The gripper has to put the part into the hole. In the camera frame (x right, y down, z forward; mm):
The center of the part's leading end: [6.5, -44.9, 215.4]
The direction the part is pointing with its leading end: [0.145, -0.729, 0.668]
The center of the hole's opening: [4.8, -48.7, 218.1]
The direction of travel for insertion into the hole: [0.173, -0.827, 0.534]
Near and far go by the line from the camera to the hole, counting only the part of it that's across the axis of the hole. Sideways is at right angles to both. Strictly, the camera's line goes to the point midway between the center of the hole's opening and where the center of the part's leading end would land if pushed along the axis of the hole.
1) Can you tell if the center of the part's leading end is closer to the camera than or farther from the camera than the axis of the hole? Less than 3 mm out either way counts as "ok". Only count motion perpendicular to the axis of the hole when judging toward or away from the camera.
ok

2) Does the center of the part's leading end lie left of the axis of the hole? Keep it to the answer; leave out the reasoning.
no

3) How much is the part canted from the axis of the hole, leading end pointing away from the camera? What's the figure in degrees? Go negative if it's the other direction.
10
